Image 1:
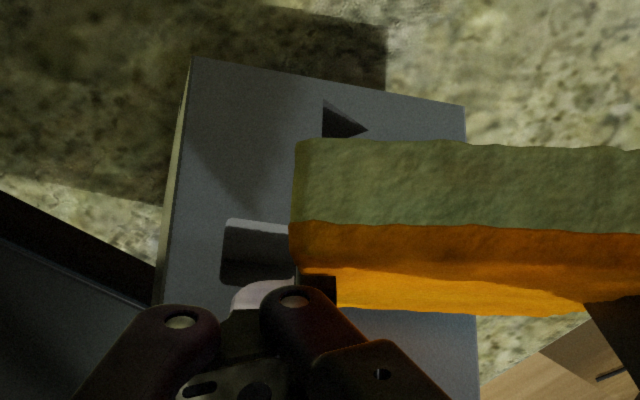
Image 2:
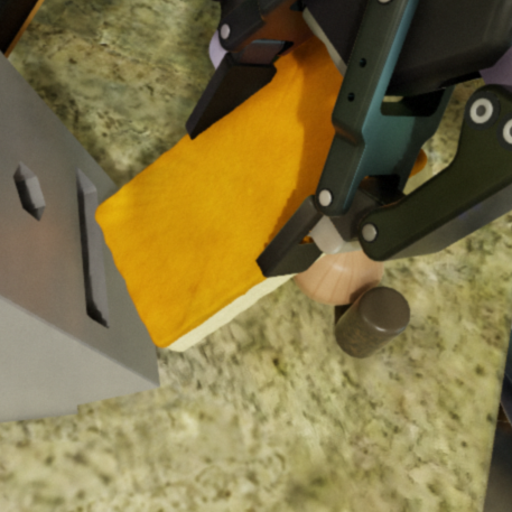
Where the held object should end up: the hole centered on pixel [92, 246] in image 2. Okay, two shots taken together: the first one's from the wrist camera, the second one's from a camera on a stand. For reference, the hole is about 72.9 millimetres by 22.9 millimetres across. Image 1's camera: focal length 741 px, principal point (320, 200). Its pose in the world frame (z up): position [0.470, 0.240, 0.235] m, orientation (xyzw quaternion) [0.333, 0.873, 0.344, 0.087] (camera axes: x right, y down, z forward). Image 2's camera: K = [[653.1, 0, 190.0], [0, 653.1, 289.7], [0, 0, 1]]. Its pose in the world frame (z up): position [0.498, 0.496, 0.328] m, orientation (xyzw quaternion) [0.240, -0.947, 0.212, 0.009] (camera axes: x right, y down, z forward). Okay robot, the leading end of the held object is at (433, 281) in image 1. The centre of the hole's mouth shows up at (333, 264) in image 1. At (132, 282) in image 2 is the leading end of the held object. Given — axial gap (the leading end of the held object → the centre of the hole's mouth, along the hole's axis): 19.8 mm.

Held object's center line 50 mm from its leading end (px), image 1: (457, 259)
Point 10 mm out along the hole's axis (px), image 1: (343, 254)
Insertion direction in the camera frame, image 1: [-0.27, 0.39, 0.88]
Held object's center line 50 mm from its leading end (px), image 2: (230, 209)
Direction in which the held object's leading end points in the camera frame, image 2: [-0.77, 0.56, 0.30]
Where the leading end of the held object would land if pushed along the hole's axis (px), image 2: (87, 293)
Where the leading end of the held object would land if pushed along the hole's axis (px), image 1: (408, 299)
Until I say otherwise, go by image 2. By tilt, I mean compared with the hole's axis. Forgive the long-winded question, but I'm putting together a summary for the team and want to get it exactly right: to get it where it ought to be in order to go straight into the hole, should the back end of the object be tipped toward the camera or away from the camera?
Away
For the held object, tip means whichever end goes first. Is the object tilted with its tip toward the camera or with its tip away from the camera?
It's tilted 4° with its tip away from the camera.
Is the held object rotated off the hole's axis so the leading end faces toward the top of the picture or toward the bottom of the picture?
Down
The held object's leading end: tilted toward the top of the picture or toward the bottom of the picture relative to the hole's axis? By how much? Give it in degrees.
Down, 21°
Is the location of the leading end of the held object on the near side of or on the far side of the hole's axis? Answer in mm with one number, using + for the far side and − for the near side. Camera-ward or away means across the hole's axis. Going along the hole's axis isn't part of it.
-19.5
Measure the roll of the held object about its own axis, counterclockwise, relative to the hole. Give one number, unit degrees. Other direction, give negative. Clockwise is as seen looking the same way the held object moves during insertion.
+1
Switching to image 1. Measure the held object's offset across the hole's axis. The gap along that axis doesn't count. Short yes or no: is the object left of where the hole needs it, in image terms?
No
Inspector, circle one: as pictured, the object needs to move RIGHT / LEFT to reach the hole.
Left
